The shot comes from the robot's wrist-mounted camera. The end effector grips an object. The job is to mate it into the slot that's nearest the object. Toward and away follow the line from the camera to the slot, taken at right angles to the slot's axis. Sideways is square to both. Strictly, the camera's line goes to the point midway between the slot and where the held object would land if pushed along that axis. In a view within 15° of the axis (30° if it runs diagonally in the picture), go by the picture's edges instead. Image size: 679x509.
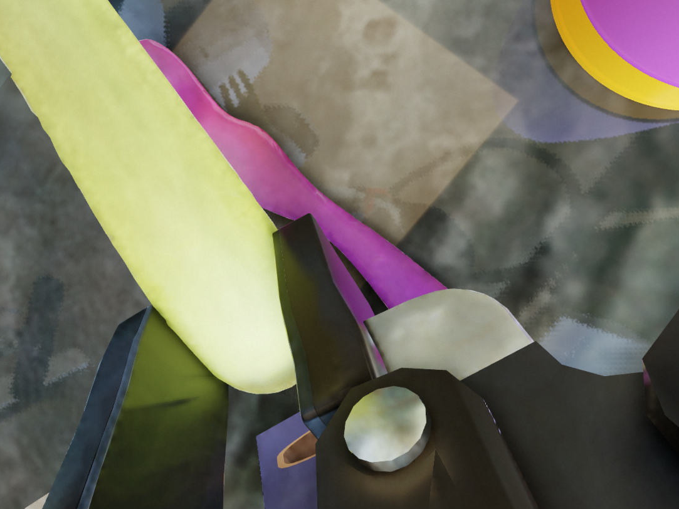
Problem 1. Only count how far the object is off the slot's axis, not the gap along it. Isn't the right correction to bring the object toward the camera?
No
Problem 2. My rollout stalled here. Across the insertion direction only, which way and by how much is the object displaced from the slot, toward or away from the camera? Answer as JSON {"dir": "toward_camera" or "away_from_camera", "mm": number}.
{"dir": "toward_camera", "mm": 3.5}
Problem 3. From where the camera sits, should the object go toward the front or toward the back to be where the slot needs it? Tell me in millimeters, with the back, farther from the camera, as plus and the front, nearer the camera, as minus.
+3.5 mm
